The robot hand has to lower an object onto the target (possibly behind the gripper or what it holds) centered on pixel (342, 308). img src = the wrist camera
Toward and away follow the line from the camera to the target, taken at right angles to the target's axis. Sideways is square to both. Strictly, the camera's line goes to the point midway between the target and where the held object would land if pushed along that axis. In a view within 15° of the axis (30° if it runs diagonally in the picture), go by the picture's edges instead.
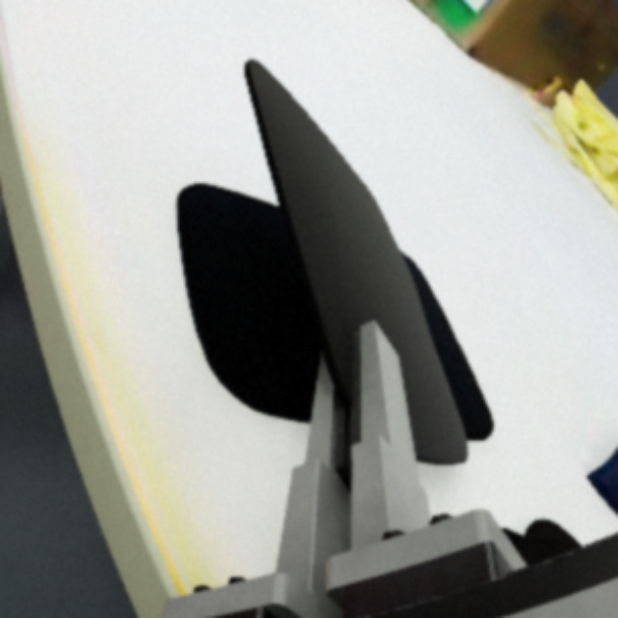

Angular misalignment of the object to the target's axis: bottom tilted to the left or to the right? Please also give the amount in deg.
22 degrees left

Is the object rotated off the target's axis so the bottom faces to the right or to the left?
Left

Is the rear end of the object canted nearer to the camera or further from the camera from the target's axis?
Further

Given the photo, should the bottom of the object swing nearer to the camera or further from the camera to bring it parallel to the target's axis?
Further

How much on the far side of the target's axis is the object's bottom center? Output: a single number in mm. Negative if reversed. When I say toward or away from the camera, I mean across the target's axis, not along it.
-26.9

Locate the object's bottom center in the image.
(367, 275)

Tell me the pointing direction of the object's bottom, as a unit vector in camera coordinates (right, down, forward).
[-0.86, 0.42, 0.29]

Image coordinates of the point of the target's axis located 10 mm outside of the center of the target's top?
(356, 291)

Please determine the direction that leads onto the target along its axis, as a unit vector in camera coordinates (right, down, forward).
[-0.56, 0.65, 0.52]

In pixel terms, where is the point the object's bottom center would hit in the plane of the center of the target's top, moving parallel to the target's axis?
(314, 336)
